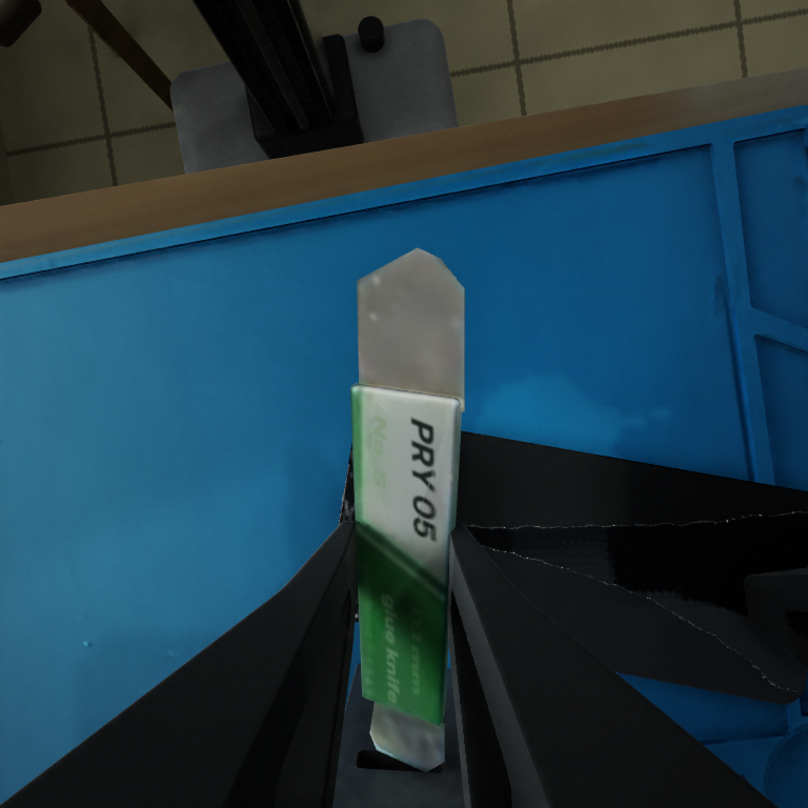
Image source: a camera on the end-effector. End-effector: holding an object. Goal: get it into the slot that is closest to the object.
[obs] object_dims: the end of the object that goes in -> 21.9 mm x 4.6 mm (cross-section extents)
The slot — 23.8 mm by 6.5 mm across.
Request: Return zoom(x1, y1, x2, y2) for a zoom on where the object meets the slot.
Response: zoom(230, 410, 620, 800)
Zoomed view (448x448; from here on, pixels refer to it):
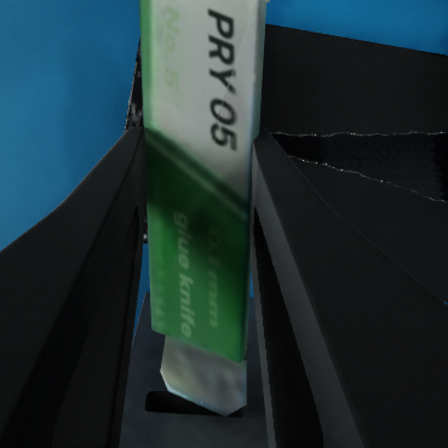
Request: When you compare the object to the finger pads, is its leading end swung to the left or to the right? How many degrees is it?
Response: left, 1°
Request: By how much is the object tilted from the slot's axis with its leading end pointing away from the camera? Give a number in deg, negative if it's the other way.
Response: 14
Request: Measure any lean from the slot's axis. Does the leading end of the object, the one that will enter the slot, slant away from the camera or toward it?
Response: away
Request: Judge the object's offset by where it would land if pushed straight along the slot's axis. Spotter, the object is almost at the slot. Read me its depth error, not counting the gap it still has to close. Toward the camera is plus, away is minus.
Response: +1.8 mm
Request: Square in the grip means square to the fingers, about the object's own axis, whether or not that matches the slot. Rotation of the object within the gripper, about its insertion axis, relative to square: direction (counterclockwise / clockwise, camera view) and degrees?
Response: clockwise, 19°
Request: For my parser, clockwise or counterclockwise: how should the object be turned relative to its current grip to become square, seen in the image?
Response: counterclockwise
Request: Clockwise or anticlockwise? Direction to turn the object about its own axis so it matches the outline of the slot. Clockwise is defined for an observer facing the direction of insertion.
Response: anticlockwise
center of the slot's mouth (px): (197, 403)
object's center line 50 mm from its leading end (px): (204, 219)
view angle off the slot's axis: 52°
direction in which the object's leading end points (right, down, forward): [-0.02, 0.96, 0.30]
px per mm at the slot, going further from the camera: 3.3
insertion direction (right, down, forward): [-0.02, 1.00, 0.05]
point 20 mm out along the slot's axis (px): (199, 318)
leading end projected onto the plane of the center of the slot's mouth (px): (199, 410)
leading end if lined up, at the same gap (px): (197, 399)
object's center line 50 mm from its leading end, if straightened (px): (203, 187)
